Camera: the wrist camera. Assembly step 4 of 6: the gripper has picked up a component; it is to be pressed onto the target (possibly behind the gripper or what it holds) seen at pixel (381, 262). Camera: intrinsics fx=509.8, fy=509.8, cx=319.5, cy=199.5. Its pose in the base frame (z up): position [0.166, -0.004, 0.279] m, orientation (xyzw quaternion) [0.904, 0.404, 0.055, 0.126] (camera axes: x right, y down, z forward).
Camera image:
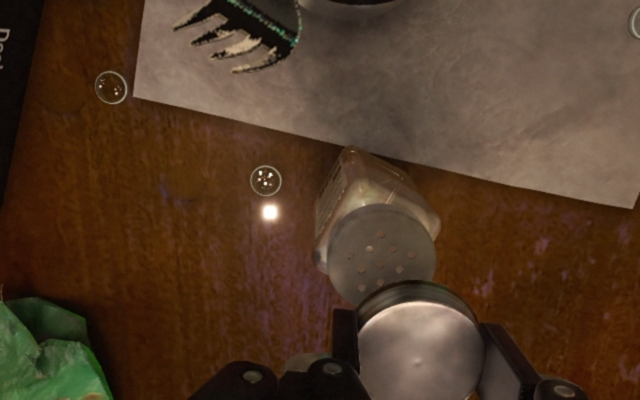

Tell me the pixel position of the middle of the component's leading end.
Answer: (411, 339)
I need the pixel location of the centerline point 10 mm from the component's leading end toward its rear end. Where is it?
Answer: (416, 357)
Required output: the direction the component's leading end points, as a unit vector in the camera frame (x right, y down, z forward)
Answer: [0.03, -0.30, 0.95]
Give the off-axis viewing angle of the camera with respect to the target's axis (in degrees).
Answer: 23.7
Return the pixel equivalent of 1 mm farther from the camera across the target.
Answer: 2.5
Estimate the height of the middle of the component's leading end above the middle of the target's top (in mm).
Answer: 24.7
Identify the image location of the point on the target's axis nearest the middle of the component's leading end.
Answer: (390, 293)
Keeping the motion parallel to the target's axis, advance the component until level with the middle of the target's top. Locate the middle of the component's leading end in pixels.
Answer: (400, 303)
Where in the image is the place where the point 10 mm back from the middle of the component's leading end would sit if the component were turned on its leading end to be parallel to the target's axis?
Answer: (417, 356)
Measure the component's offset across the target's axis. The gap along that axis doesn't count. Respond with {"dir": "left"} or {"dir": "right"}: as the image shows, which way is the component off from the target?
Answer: {"dir": "right"}
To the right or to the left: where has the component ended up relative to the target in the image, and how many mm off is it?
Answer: To the right, 2.2 mm
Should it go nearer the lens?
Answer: Yes
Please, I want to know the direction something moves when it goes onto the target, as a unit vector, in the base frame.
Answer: [0.00, 0.00, -1.00]
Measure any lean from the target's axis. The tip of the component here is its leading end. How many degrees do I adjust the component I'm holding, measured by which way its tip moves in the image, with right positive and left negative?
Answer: -2.3°
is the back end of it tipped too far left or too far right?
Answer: left
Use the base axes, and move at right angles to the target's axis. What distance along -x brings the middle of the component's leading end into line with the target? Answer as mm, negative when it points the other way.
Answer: 17.4
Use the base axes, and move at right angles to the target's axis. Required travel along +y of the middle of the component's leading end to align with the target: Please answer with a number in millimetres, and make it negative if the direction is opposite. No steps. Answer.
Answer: 5.3
